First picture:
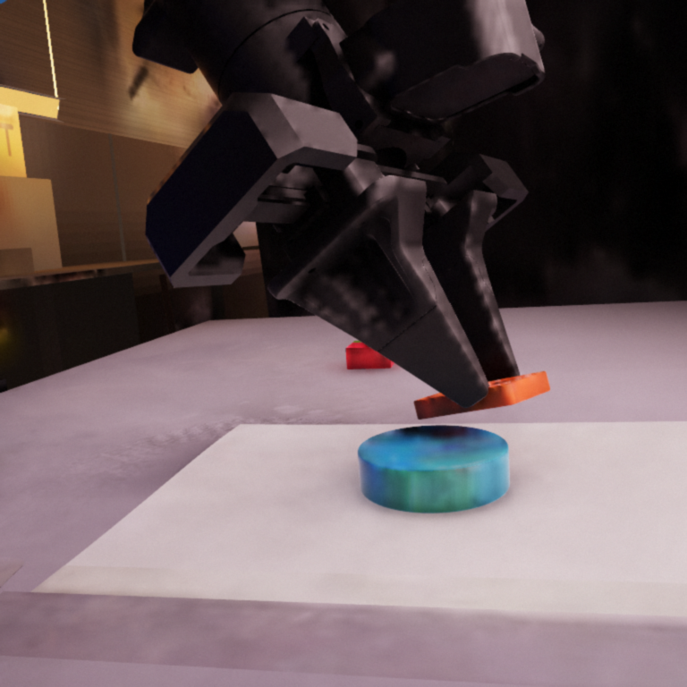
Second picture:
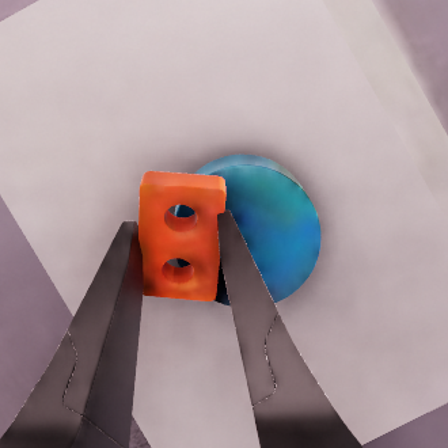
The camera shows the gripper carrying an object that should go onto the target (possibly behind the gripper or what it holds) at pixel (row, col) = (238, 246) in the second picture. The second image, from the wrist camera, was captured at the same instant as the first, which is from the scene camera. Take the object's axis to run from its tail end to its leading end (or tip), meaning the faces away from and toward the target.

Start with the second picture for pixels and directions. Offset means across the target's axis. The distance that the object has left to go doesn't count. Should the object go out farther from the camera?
Yes
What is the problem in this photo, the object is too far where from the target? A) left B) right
A
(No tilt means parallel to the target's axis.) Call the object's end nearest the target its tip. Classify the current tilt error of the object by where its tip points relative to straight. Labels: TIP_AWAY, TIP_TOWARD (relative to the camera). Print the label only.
TIP_TOWARD
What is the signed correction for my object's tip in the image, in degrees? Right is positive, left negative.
-3°
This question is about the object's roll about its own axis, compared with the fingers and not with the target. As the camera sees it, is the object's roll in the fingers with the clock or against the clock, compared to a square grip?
with the clock
